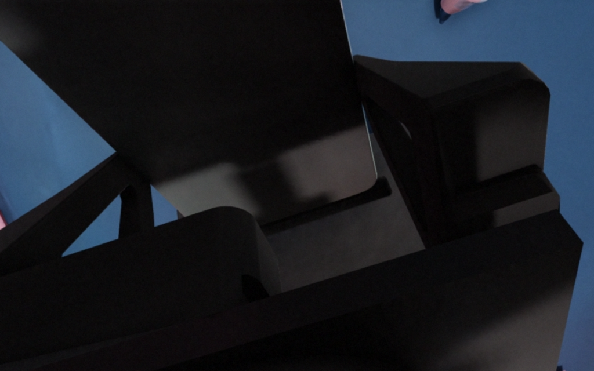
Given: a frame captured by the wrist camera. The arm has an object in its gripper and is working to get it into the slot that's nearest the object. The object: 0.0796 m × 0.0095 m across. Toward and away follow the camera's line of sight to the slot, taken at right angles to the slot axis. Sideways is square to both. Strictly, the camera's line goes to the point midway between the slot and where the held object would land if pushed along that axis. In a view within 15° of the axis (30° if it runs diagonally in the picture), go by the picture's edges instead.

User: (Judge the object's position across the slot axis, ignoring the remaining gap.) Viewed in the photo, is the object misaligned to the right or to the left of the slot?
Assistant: Left

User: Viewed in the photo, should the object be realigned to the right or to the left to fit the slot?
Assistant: Right

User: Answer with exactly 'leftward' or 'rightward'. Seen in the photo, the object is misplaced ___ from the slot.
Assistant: leftward
